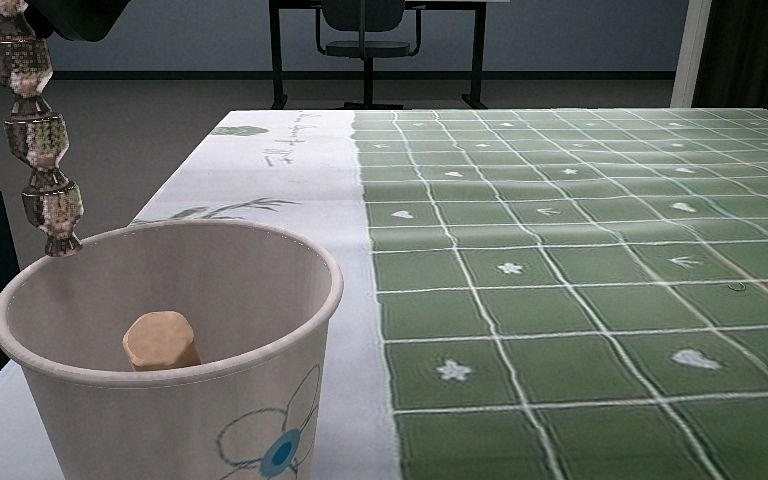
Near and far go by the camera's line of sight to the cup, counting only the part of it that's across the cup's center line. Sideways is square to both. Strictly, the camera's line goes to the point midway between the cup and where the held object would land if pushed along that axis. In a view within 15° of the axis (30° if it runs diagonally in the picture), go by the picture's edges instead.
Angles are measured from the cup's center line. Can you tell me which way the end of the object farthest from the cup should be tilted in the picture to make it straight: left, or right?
Right

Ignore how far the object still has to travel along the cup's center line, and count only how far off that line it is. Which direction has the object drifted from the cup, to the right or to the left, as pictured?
It has drifted to the left.

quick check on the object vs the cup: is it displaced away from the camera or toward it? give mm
away from the camera, 19.5 mm
